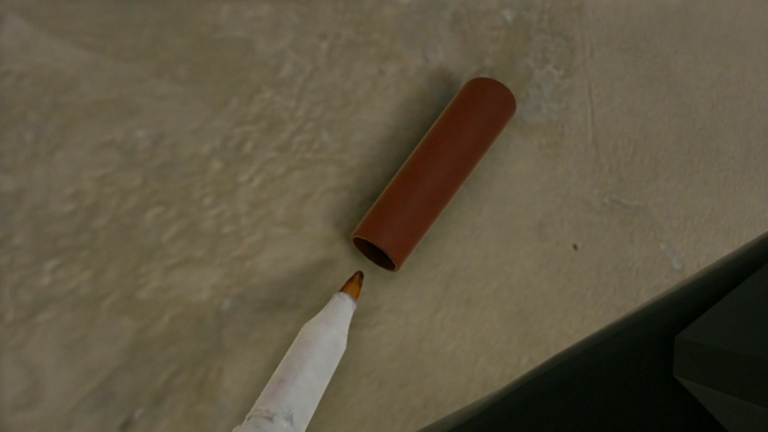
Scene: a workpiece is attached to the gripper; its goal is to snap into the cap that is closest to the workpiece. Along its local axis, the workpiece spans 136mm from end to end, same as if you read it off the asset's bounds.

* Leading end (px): [361, 272]
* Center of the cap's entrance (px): [374, 253]
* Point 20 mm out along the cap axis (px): [306, 343]
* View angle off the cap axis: 73°
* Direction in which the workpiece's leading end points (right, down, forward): [0.36, -0.62, 0.70]
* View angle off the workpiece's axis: 51°
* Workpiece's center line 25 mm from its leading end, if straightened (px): [274, 387]
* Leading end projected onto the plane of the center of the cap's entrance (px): [372, 256]
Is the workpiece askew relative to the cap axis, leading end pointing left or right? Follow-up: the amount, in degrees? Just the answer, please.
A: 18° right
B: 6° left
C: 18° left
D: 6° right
B
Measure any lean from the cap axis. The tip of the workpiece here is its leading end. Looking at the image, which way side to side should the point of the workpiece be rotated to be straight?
Right
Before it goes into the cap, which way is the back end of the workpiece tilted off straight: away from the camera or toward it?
The back end is tilted 24° toward the camera.
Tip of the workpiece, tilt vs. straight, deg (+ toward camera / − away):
-24°
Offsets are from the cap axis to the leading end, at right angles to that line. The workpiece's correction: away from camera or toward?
Toward the camera.
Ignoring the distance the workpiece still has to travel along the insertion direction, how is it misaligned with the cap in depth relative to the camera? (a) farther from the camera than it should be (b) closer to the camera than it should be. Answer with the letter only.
a
